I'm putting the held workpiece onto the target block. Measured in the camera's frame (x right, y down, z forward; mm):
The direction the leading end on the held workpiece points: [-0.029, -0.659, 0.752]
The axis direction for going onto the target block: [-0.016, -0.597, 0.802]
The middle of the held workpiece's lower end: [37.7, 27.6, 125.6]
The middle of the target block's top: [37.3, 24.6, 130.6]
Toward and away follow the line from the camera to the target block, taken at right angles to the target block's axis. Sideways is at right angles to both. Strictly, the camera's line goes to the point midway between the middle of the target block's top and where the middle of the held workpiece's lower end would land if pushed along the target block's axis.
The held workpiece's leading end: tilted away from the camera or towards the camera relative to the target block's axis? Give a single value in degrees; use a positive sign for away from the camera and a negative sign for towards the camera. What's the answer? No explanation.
-5

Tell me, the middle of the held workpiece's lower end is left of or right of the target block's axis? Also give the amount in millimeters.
0.4 mm right

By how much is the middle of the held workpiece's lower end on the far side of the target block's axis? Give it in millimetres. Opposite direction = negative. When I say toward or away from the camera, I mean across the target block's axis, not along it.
-0.4

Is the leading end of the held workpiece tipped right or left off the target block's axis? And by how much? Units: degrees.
1 degree right
